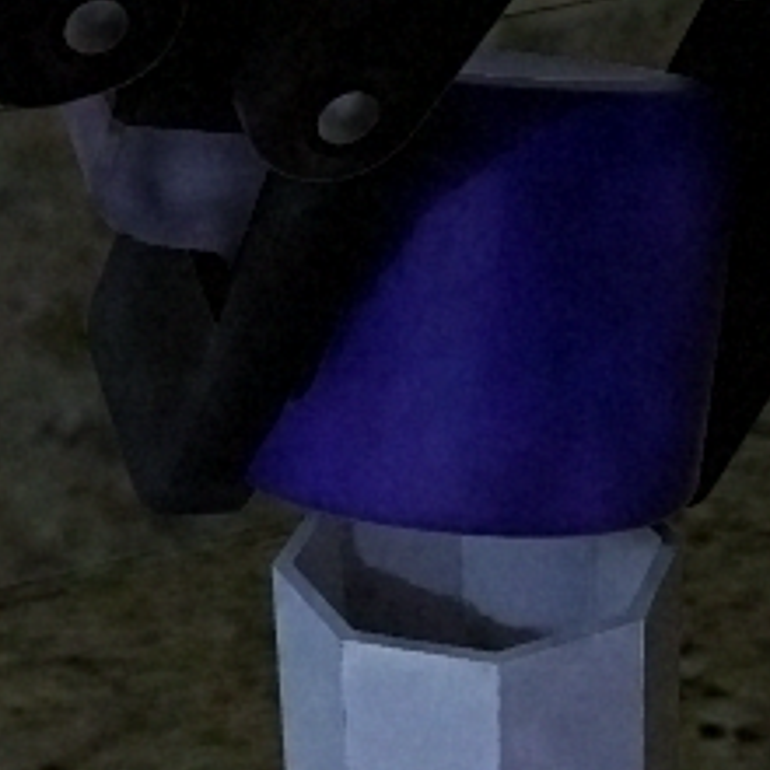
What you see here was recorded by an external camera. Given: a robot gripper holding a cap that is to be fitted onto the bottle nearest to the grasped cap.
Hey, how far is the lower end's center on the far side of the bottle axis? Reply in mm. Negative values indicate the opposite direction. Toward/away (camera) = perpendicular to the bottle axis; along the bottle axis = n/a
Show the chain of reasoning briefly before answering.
Lower end at (454, 483), bottle at (475, 550)
Gap along the axis ≈ 6.4 mm
Pushed straight on, it lands at (456, 555)
Its miss has a component of 4.3 px towards the camera
Scale that way ≈ 6.76 px/mm
Offset = 4.3 / 6.76 = 0.6 mm
Answer: -0.6

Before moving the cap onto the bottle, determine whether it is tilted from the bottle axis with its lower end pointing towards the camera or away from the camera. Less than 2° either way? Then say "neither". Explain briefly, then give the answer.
If it were straight, the cap would be seen about 60° from end-on
It's seen about 77° from end-on
Its rear end leans 77 - 60 = 17° away from the camera, so its lower end points towards the camera
Answer: Towards

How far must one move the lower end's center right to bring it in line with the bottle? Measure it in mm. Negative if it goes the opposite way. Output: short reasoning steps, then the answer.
Lower end at (454, 483), bottle at (475, 550)
Gap along the axis ≈ 6.4 mm
Pushed straight on, it lands at (456, 555)
Its miss has a component of 19.7 px left
Scale that way ≈ 13.04 px/mm
Offset = 19.7 / 13.04 = 1.5 mm
Answer: +1.5

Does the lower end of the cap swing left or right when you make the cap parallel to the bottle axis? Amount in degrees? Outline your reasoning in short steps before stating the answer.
Lower end at (454, 483)
30 mm back along its center line: (489, 83)
If it were straight, that would be at (444, 111)
The difference has a component of 45.8 px right
At about 14.03 px/mm, that's 45.8 / 14.03 = 3.3 mm
Its rear end leans asin(3.3 / 30) = 6° that way, so its lower end points left
Answer: 6° right

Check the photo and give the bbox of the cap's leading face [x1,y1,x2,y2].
[218, 431, 693, 544]

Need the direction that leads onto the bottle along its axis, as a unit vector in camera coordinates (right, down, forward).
[0.06, 0.86, 0.51]

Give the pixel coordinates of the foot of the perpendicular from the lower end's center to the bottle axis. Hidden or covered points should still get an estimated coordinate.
(474, 478)
